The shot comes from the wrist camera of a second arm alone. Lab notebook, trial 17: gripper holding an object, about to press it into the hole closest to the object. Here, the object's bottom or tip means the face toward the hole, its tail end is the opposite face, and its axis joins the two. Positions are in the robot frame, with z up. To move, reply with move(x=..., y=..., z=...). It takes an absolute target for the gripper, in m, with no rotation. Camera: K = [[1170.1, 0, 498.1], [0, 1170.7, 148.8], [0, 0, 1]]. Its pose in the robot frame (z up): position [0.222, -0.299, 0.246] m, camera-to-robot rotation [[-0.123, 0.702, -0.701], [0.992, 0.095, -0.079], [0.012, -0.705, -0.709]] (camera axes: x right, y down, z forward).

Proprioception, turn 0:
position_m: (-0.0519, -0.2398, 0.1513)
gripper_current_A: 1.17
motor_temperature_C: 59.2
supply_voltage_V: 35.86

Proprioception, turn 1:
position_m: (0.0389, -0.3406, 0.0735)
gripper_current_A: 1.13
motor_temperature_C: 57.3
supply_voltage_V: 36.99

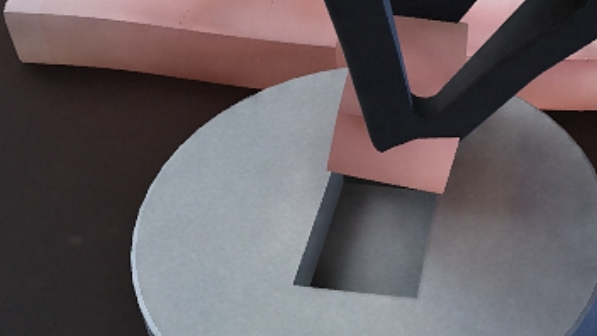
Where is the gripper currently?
(0.0389, -0.3406, 0.0735)
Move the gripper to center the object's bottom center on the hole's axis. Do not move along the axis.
move(x=0.0600, y=-0.3414, z=0.0735)
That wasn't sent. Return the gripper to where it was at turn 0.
move(x=-0.0519, y=-0.2398, z=0.1513)
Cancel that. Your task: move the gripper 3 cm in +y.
move(x=0.0389, y=-0.3106, z=0.0735)
